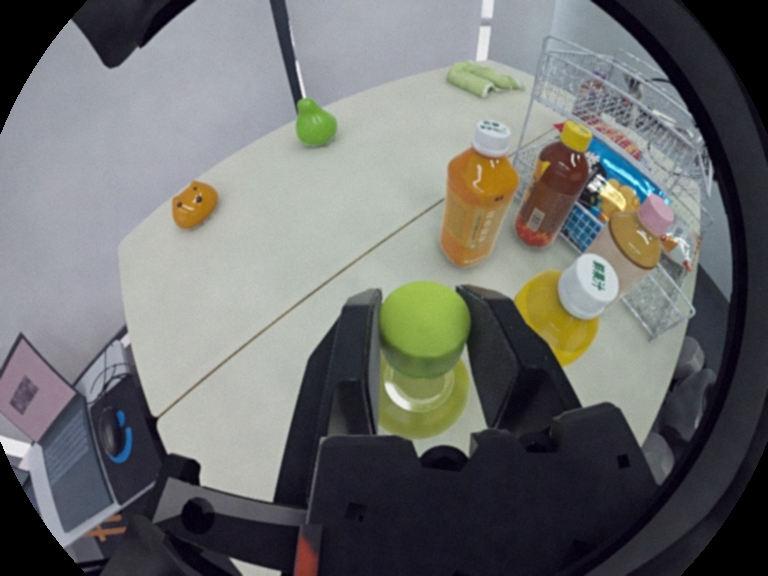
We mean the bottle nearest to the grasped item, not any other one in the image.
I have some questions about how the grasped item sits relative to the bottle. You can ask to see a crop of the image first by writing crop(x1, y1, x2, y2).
crop(340, 300, 480, 440)
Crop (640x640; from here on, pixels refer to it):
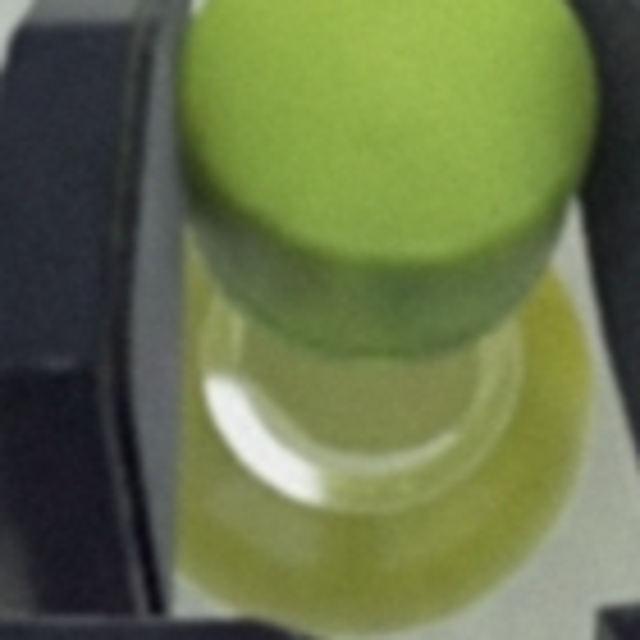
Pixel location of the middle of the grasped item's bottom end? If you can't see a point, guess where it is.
(375, 196)
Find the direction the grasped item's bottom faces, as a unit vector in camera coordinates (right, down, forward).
[0.06, 0.63, 0.77]
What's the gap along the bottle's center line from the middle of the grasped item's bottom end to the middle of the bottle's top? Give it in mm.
Can't tell exactly when looking along the axis: about 5 to 17 mm. A look from the side would help.
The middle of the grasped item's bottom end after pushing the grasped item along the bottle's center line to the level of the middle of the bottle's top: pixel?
(366, 240)
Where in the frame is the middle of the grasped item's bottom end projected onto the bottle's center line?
(383, 281)
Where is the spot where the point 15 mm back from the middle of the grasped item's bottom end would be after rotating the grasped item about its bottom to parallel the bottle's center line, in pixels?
(387, 129)
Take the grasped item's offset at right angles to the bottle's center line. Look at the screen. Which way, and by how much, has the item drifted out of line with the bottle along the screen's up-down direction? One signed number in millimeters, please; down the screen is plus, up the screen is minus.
-7 mm
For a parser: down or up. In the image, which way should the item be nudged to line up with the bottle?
down
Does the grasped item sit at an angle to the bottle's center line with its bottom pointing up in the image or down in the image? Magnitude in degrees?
down, 11°
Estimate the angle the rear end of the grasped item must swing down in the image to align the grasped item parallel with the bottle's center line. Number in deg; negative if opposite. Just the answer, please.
11
